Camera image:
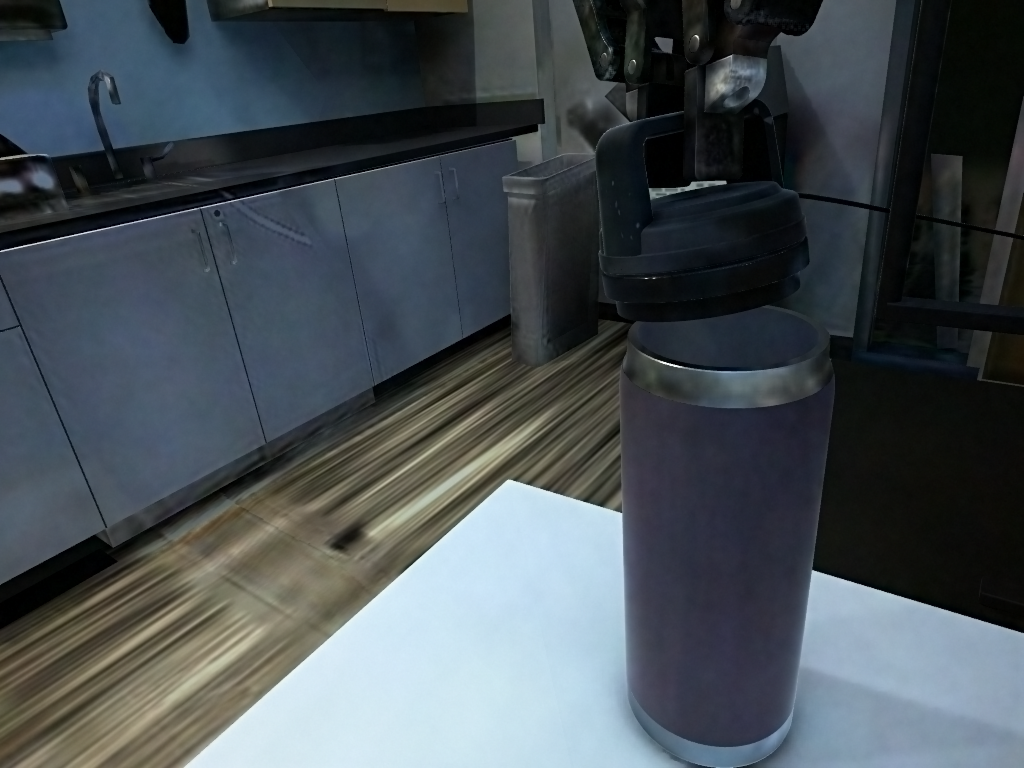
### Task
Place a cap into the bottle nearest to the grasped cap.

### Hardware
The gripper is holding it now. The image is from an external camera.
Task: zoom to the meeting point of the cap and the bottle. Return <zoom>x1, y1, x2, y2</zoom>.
<zoom>500, 70, 910, 480</zoom>
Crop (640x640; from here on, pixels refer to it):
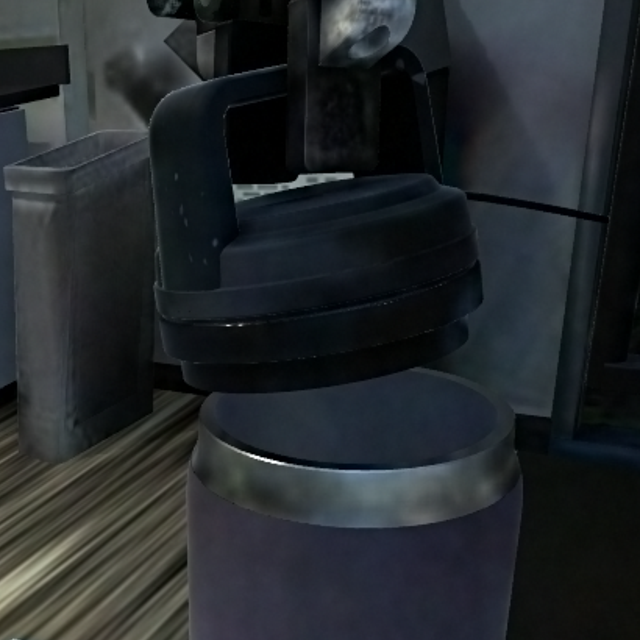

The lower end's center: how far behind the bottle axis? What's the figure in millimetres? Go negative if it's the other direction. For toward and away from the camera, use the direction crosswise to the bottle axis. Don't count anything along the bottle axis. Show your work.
Lower end at (320, 353), bottle at (350, 409)
Gap along the axis ≈ 16.3 mm
Pushed straight in, it lands at (318, 413)
Its miss has a component of 4.7 px toward the viewer
Scale that way ≈ 1.39 px/mm
Offset = 4.7 / 1.39 = 3.4 mm
=> -3.4

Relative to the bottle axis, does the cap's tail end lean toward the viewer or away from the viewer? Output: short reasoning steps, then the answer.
If it were straight, the cap would be seen about 72° from end-on
It's seen about 77° from end-on
Its tail end leans 77 - 72 = 5° away from the viewer, so its lower end points toward the viewer
=> away

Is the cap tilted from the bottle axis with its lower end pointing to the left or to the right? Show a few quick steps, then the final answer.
Lower end at (320, 353)
50 mm back along its center line: (294, 150)
If it were straight, that would be at (327, 148)
The difference has a component of 33.8 px to the left
At about 4.4 px/mm, that's 33.8 / 4.4 = 7.7 mm
Its tail end leans asin(7.7 / 50) = 9° that way, so its lower end points to the right
=> right
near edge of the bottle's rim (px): (350, 464)
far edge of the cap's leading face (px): (325, 325)
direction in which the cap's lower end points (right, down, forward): [0.21, 0.93, 0.29]
